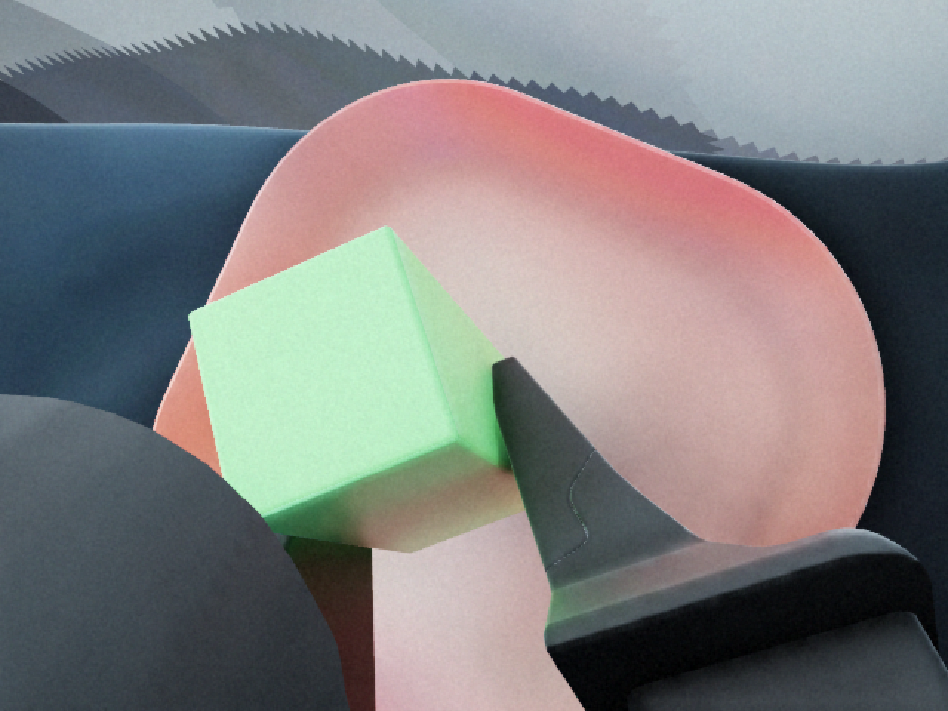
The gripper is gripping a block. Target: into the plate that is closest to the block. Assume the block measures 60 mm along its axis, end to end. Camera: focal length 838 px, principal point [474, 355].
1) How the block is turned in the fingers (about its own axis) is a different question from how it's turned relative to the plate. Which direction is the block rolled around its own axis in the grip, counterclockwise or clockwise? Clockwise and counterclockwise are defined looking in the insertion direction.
Counterclockwise

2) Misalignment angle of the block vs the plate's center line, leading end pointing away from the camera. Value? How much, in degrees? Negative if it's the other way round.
4

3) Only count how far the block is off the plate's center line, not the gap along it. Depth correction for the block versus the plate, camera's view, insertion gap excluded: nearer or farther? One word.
farther

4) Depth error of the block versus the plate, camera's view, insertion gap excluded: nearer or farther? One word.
nearer
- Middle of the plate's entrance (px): [463, 450]
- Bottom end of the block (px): [456, 453]
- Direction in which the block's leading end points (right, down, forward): [0.27, 0.27, 0.93]
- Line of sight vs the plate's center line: 19°
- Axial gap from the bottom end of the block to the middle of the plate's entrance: 7.5 mm
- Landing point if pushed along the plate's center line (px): [469, 451]
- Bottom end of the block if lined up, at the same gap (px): [450, 452]
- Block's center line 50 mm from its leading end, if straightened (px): [328, 473]
